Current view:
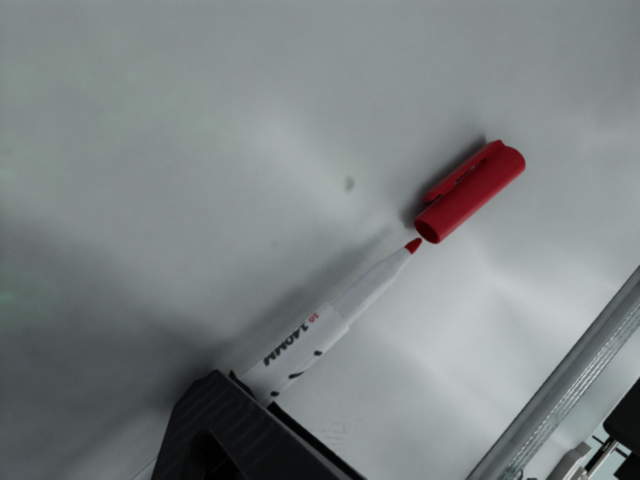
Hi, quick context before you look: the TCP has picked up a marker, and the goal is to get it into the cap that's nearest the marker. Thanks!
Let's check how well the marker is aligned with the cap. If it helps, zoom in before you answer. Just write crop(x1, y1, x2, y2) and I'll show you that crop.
crop(340, 200, 470, 330)
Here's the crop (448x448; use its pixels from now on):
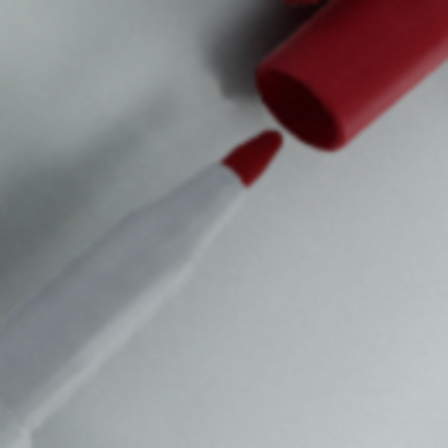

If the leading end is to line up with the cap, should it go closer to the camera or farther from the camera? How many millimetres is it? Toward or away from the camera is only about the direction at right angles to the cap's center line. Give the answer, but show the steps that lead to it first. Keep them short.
Leading end at (279, 133), cap at (296, 108)
Gap along the axis ≈ 4.2 mm
Pushed straight in, it lands at (312, 104)
Its miss has a component of 13.9 px closer to the camera
Scale that way ≈ 4.86 px/mm
Offset = 13.9 / 4.86 = 2.9 mm
Final answer: farther, 2.9 mm

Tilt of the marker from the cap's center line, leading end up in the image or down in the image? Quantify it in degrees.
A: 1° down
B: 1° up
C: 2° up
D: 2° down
C
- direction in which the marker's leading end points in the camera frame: [0.75, -0.63, 0.19]
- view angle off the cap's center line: 65°
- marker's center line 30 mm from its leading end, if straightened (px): (29, 348)
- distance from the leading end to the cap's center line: 2.9 mm
